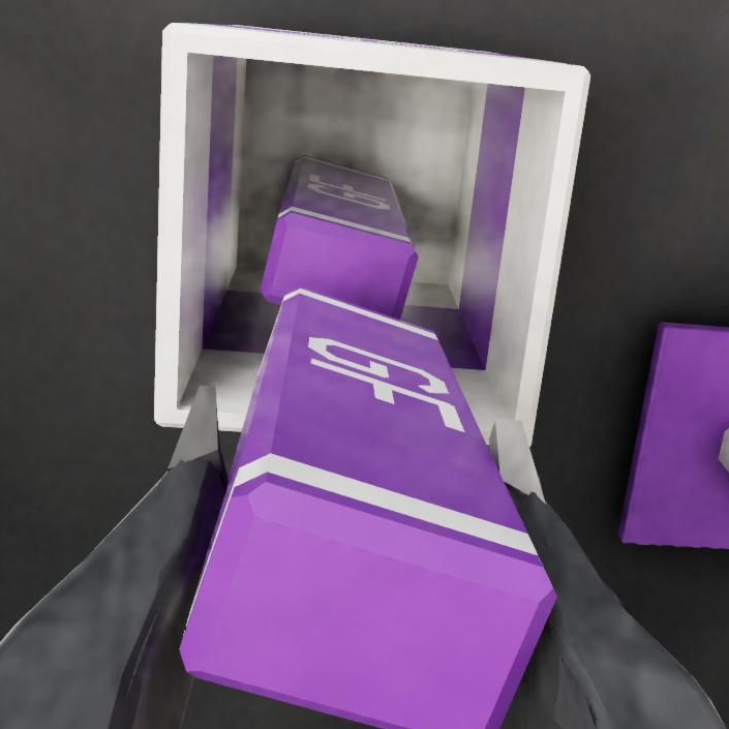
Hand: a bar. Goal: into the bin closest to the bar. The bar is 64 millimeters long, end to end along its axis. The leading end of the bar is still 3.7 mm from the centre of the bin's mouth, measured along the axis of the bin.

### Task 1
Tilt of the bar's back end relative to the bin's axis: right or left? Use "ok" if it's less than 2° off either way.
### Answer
ok
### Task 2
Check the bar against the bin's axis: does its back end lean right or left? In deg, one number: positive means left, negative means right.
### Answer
-1
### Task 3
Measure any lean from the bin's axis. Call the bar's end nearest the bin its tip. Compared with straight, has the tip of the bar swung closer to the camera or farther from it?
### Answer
farther
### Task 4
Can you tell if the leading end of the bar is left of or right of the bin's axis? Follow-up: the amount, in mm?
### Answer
left, 2.4 mm
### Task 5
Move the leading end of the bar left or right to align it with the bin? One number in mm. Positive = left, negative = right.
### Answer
-2.4
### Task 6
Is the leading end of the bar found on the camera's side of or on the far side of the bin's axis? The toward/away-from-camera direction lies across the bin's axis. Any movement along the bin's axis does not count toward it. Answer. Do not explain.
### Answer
far side
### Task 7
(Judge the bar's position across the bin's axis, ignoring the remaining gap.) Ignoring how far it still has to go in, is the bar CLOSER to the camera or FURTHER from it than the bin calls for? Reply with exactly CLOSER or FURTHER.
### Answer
FURTHER
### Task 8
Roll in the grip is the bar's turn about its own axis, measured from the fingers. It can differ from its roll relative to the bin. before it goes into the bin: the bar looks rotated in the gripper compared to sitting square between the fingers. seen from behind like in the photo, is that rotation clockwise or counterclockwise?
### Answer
clockwise
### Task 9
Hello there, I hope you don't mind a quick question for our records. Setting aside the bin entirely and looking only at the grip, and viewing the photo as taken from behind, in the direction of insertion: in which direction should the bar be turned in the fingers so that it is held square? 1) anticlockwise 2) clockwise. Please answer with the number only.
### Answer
1
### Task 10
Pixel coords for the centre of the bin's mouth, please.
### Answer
(362, 257)
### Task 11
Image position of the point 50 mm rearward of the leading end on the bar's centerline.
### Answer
(362, 530)
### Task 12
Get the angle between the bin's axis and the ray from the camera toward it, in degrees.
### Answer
13°
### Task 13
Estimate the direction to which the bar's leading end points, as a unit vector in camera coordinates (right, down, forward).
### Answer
[-0.07, -0.24, 0.97]
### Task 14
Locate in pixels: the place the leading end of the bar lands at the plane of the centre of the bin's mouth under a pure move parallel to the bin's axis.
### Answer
(349, 345)
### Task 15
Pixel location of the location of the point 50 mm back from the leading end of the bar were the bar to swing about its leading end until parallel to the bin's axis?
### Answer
(359, 581)
